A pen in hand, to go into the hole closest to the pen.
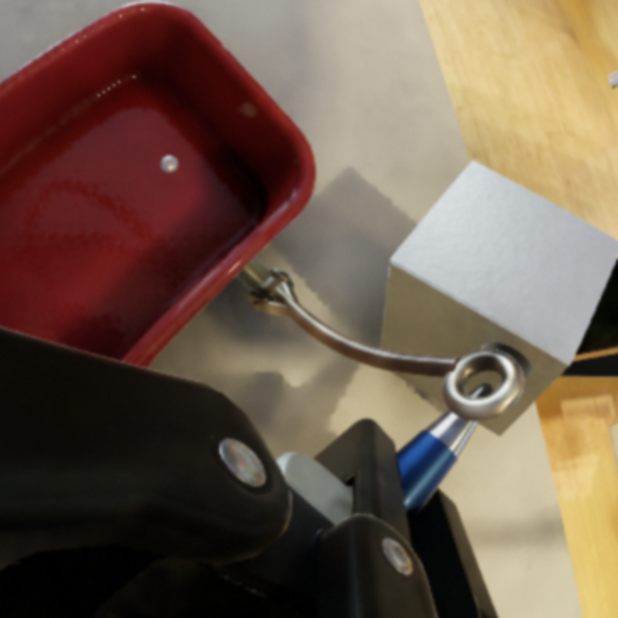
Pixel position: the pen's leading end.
(489, 386)
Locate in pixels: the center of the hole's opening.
(506, 360)
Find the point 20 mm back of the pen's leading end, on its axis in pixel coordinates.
(422, 465)
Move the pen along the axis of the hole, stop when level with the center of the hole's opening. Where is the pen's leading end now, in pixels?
(494, 376)
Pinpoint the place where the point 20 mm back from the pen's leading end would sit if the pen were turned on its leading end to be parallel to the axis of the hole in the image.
(438, 475)
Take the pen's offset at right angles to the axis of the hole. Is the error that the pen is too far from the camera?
Yes
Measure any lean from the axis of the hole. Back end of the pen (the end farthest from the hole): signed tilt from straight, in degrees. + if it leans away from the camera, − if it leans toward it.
3°
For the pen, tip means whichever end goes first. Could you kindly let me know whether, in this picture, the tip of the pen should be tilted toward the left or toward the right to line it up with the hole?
The tip should be tilted toward the left.
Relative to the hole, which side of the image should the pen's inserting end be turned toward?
Left
